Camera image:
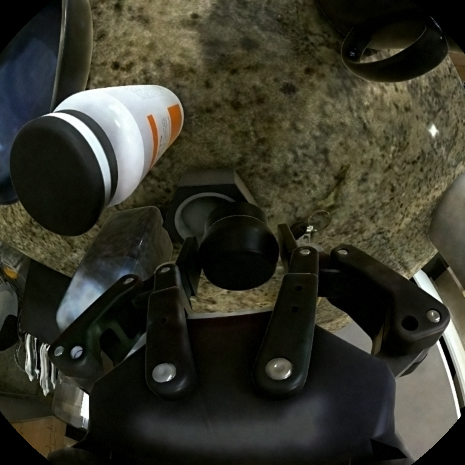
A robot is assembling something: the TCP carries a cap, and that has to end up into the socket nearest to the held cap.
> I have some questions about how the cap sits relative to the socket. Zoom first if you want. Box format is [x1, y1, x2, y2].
[130, 160, 300, 330]
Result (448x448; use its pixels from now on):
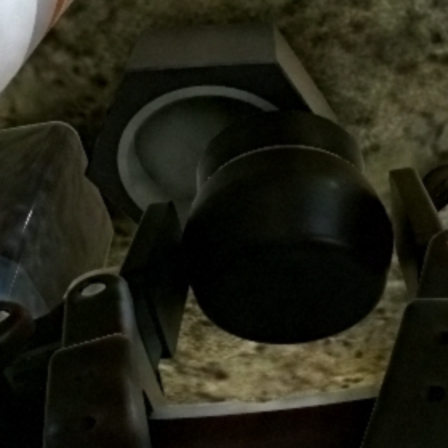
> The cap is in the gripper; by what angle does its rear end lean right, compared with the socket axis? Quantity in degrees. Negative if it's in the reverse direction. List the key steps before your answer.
Leading end at (281, 177)
30 mm back along its center line: (288, 260)
If it were straight, that would be at (287, 255)
The difference has a component of 2.2 px right
At about 4.1 px/mm, that's 2.2 / 4.1 = 0.5 mm
Its rear end leans asin(0.5 / 30) = 1° that way, so its leading end points left
Final answer: 1
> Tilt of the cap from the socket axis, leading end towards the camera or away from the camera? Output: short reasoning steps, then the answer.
If it were straight, the cap would be seen about 39° from end-on
It's seen about 43° from end-on
Its rear end leans 43 - 39 = 4° away from the camera, so its leading end points towards the camera
Final answer: towards
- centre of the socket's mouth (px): (211, 169)
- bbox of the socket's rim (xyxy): [126, 95, 297, 230]
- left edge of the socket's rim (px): (127, 169)
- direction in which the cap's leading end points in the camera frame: [-0.05, -0.69, 0.72]
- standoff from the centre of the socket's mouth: 2.8 mm
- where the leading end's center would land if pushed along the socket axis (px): (280, 171)
